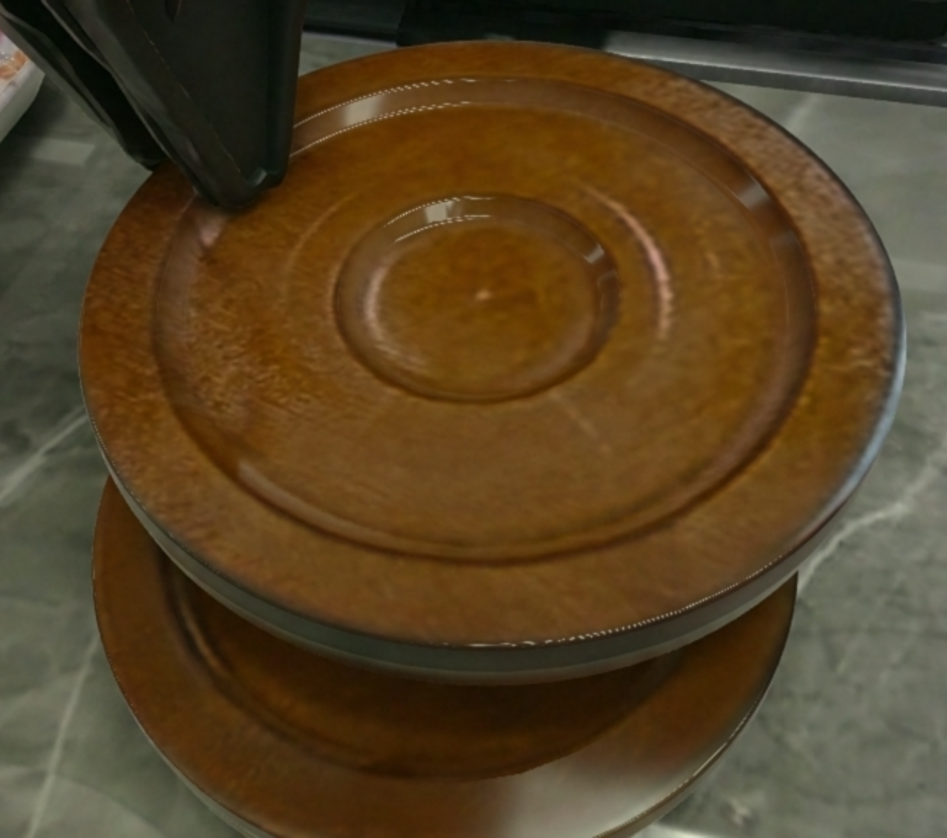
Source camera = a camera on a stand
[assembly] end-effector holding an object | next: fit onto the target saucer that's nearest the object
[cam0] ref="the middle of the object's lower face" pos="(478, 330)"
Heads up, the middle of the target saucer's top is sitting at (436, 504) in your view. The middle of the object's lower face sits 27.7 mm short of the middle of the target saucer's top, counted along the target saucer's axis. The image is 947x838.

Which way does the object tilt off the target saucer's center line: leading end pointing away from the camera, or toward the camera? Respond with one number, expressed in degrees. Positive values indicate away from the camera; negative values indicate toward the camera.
0
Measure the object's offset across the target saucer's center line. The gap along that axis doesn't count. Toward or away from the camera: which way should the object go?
Toward the camera
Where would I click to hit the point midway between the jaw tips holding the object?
(161, 193)
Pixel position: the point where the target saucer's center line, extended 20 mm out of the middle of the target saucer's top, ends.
(432, 432)
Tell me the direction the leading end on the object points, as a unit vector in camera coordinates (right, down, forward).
[0.07, 0.60, 0.80]
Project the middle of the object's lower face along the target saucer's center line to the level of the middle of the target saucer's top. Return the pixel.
(478, 439)
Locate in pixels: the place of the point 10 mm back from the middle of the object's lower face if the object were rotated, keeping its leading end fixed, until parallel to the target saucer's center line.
(478, 283)
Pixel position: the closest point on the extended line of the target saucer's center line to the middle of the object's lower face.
(430, 400)
